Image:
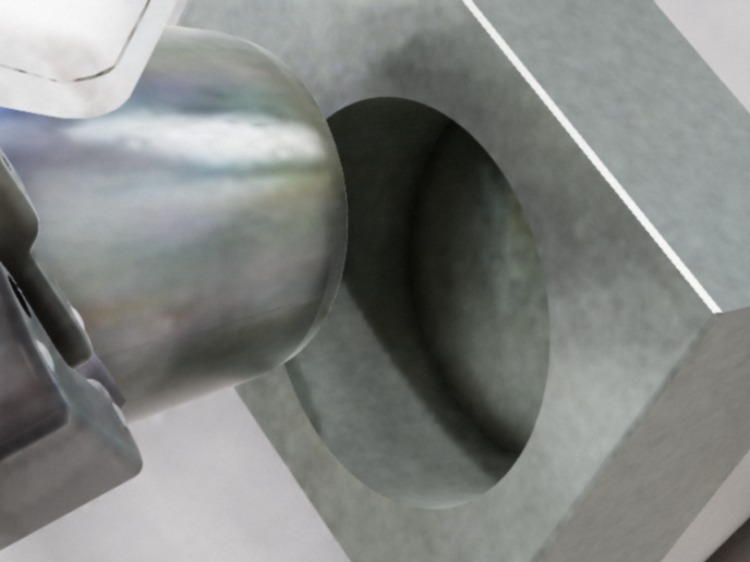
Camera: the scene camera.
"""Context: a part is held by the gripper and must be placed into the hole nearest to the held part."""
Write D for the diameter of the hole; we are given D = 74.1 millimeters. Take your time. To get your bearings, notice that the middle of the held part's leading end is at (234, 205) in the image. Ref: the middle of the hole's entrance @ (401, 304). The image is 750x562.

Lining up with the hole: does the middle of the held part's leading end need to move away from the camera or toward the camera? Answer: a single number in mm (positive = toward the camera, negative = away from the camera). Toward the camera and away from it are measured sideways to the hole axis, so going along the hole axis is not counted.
14.4
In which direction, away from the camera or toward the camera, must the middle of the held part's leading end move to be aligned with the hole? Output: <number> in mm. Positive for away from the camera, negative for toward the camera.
-14.4
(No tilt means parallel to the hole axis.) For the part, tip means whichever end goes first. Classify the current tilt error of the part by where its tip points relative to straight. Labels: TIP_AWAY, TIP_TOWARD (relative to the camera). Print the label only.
TIP_AWAY
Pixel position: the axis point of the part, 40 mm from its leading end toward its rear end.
(50, 226)
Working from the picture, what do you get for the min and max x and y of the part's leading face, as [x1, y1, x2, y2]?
[127, 36, 350, 372]
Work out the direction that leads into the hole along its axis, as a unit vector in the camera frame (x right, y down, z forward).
[0.74, -0.15, 0.66]
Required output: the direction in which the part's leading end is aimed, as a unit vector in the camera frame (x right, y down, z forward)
[0.70, -0.12, 0.70]
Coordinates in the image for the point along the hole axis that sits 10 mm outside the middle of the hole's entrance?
(358, 313)
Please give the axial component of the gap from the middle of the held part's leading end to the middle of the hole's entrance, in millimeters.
21.9 mm
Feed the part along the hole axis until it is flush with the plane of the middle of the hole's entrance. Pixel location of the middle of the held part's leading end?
(328, 191)
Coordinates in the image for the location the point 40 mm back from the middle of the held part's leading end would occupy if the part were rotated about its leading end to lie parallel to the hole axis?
(43, 234)
